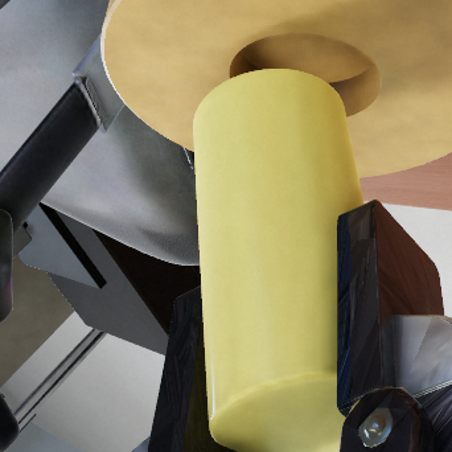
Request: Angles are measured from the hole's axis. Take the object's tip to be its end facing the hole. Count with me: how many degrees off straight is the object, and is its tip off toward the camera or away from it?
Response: 9 degrees, away from the camera.
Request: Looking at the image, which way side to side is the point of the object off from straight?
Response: Left
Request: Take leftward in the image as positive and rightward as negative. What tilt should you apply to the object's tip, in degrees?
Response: -11°
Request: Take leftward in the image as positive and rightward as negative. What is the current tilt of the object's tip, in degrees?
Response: 11°
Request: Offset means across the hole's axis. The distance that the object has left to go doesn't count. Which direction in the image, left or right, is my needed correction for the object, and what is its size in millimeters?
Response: Right, 6 mm
